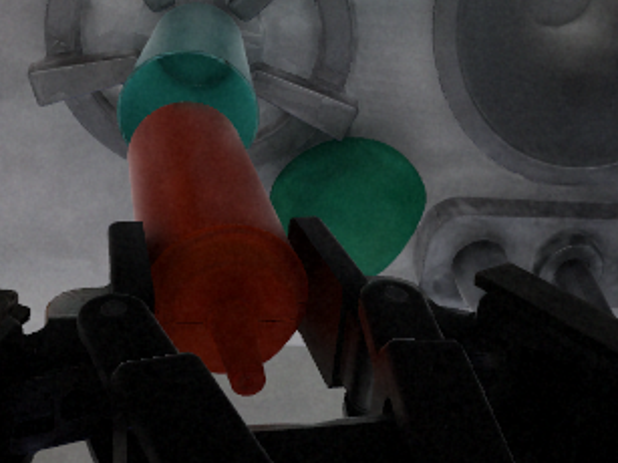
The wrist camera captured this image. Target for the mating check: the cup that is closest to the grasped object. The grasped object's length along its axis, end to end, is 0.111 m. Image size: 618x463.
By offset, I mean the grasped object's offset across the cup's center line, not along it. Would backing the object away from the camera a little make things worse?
No
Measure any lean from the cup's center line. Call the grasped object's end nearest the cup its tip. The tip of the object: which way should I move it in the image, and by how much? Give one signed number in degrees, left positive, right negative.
-8°
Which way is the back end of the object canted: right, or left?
It's canted right.
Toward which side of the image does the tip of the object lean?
Left
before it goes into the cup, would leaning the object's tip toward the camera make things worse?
no
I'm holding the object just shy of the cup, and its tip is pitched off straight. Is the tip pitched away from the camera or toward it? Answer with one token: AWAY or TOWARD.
AWAY
